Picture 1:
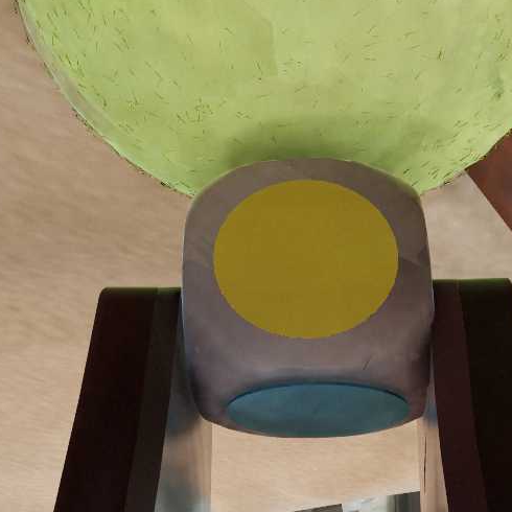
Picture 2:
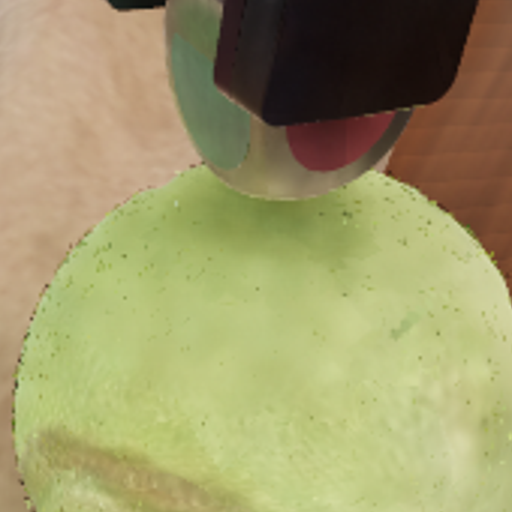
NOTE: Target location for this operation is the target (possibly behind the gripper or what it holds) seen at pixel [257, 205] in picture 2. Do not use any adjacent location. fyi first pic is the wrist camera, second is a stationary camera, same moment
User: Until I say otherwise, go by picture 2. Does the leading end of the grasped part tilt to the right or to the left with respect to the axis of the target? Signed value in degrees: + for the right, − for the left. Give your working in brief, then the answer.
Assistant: Leading end at [287, 144]
10 mm back along its center line: [284, 53]
If it were straight, that would be at [286, 53]
The difference has a component of 1.5 px to the left
At about 10.48 px/mm, that's 1.5 / 10.48 = 0.1 mm
Its tail end leans asin(0.1 / 10) = 1° that way, so its leading end points to the right
=> +1
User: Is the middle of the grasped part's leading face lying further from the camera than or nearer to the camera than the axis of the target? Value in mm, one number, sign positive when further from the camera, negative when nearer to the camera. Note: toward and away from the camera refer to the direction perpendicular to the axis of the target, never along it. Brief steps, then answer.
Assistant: Picture 2: leading end at [287, 144], target at [257, 205]
Picture 1: leading end at [307, 209], target at [305, 176]
Let g be the gap along the axis, d the offset away from picture 2's camera, and s the offset to the right in picture 2
s ≈ 3.3 mm
In picture 2 it looks 5.8 mm out along the axis: 0.82 g + 0.57 d - 0.01 s = 5.8
In picture 1 it looks 0.2 mm across the axis (right is positive): -0.87 d + 0.49 s = 0.2
Solving: g = 6.0 mm, d = 1.6 mm
=> +1.6
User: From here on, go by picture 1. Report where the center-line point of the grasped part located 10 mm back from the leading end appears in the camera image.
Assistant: [308, 308]
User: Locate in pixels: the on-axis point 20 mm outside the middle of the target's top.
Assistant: [307, 366]
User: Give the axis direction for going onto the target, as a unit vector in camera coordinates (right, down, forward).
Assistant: [-0.03, -0.88, 0.47]
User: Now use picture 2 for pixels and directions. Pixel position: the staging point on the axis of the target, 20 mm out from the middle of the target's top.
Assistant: [250, 24]
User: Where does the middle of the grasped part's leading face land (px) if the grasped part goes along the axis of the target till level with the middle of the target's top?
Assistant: [288, 193]
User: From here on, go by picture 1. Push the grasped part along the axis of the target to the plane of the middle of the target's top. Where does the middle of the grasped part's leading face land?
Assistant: [306, 155]
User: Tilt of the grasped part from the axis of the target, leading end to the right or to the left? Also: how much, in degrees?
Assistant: 0°
